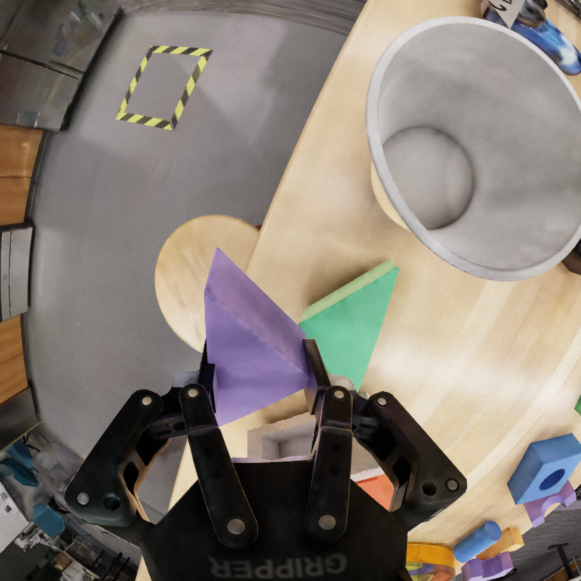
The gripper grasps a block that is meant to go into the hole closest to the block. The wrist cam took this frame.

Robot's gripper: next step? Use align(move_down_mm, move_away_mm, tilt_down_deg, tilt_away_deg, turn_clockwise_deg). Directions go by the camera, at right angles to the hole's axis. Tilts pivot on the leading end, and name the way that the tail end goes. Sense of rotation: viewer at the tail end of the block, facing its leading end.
align(24.9, 0.5, 0, -5, 4)
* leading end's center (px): [259, 383]
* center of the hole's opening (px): [301, 447]
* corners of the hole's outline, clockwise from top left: [262, 435], [342, 411], [351, 458], [263, 478]
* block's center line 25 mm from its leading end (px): [229, 363]
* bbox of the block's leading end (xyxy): [215, 331, 316, 429]
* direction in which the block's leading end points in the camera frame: [0.59, 0.62, 0.52]
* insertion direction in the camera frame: [0.53, 0.62, 0.58]
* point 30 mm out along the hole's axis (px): [280, 437]
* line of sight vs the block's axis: 51°
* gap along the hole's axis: 75.5 mm
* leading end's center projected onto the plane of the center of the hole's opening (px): [317, 420]
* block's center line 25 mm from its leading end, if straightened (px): [231, 364]
